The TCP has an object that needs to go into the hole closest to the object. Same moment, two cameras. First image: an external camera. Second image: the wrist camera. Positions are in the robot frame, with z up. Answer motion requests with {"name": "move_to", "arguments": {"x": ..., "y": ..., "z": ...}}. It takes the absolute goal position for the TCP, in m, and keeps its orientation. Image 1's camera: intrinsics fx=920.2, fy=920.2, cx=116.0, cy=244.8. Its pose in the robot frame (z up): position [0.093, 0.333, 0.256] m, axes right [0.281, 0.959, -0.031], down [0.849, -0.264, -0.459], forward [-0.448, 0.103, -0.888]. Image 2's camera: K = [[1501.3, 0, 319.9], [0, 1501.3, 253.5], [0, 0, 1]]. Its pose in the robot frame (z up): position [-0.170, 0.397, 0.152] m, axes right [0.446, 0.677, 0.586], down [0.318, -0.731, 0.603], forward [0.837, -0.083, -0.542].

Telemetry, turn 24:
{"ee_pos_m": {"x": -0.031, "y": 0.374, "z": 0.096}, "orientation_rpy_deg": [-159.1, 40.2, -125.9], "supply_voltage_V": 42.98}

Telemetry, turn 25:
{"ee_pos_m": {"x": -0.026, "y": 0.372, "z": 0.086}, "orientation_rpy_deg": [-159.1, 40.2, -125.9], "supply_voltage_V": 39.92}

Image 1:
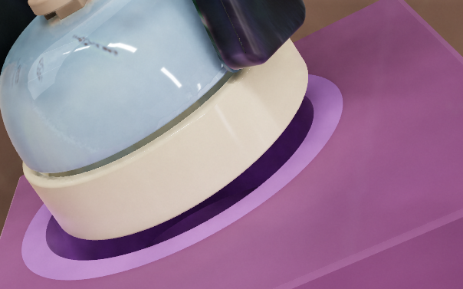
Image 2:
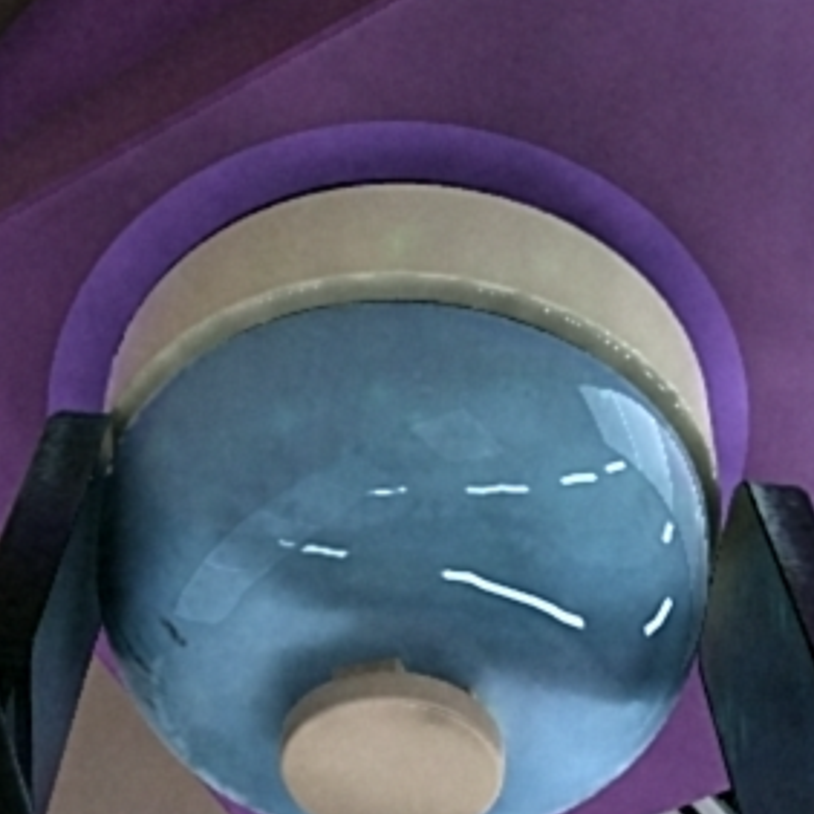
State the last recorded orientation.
[-159.1, 40.2, -125.9]
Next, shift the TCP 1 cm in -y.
{"name": "move_to", "arguments": {"x": -0.026, "y": 0.362, "z": 0.086}}
